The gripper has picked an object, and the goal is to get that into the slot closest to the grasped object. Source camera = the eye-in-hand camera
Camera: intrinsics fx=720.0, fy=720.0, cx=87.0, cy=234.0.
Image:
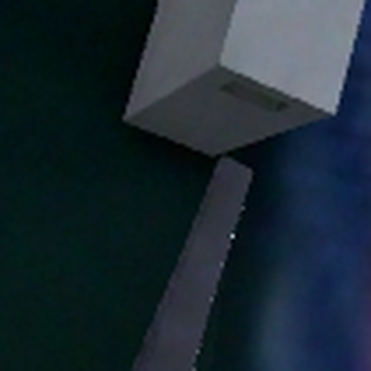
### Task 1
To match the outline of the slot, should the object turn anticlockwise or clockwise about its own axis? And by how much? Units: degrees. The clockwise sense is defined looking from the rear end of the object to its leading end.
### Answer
Can't tell exactly from this view: somewhere between 2° anticlockwise and 33° anticlockwise. I'd look again from closer, or from another side.

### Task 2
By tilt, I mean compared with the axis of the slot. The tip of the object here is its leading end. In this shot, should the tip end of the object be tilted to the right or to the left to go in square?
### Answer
It should be tilted to the left.

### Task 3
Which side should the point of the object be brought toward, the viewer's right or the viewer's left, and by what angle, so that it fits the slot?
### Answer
The viewer's left, 4°

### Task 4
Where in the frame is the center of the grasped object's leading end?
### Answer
[237, 164]

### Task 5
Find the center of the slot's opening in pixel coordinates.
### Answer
[254, 97]

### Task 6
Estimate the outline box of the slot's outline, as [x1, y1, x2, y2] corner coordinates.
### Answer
[216, 80, 292, 113]

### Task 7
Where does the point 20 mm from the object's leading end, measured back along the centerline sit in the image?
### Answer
[199, 267]

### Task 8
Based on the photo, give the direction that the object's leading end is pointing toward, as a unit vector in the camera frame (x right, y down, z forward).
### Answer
[0.36, -0.93, 0.11]

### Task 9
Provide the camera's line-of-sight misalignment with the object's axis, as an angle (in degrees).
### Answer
74°

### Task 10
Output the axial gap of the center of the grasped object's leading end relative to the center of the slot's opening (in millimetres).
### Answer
11.7 mm

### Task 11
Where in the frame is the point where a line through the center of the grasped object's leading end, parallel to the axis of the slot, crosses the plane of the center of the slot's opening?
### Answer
[253, 104]
